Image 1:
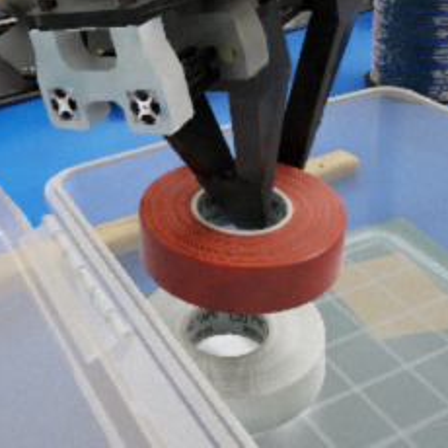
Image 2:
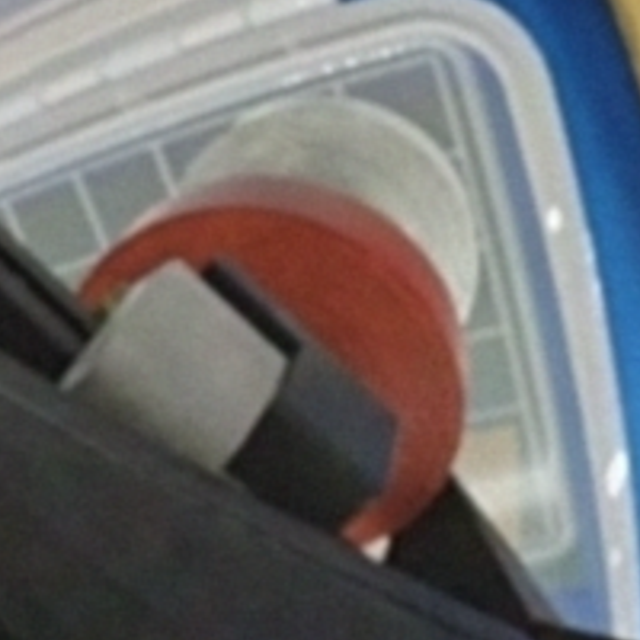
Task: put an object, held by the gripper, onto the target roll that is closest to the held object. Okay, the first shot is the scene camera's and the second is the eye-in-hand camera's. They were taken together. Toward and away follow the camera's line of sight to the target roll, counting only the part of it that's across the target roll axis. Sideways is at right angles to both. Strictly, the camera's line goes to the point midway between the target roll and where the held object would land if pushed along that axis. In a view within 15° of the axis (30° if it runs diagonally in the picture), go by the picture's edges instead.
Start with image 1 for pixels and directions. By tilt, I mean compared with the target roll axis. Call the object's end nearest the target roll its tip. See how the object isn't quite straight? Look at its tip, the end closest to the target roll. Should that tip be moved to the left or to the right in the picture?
Right
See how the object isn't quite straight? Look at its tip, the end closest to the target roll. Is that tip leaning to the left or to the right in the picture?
Left
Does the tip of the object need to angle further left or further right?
Further right
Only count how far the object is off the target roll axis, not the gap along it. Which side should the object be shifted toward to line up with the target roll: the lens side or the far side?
the far side
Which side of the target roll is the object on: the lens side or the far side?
the lens side
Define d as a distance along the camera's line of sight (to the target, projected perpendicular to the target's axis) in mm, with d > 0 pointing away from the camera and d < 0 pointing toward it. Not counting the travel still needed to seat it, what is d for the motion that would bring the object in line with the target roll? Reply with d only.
2
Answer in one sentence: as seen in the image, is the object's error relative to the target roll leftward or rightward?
Its error is rightward.
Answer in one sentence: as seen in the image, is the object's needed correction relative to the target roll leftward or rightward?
Its needed correction is leftward.
